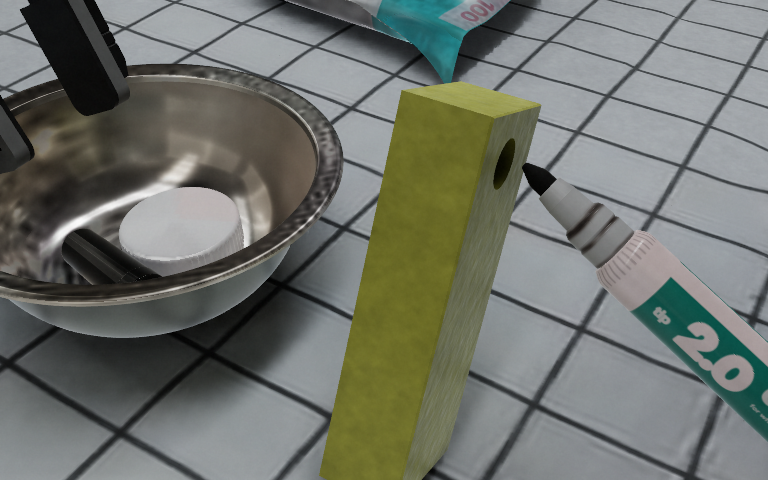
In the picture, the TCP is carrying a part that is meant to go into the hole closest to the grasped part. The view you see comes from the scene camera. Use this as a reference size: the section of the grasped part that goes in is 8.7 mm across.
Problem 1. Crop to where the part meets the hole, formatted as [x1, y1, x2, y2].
[460, 70, 660, 270]
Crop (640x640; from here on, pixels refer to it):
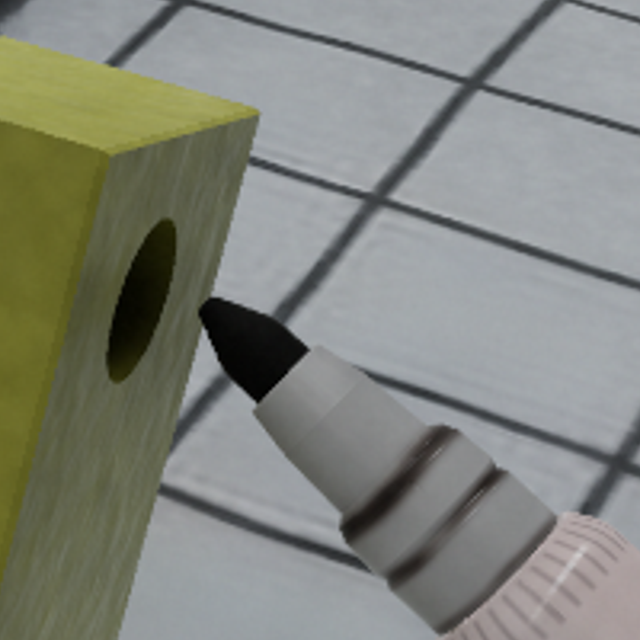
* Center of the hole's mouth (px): (142, 301)
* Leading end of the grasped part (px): (204, 302)
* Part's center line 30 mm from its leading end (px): (510, 588)
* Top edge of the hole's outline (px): (169, 218)
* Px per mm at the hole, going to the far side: 3.7
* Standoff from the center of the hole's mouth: 3.9 mm
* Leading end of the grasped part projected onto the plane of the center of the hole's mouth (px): (155, 287)
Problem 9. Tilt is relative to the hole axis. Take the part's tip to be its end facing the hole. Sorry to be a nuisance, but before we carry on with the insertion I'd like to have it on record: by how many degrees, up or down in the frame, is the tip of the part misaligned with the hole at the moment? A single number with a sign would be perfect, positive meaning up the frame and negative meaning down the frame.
+25°
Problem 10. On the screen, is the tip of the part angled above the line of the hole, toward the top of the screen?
Yes
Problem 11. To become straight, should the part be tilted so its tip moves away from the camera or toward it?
It should be tilted so its tip moves away from the camera.
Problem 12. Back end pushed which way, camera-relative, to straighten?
Toward the camera.
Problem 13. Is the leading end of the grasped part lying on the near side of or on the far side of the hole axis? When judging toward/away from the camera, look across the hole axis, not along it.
Far side
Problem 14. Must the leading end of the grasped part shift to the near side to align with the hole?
Yes
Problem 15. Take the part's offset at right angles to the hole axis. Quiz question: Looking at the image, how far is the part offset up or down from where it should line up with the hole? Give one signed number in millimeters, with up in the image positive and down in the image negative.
+1.2 mm
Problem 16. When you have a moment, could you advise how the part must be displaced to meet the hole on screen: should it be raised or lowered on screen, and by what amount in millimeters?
Lowered, 1.2 mm
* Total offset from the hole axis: 2.5 mm
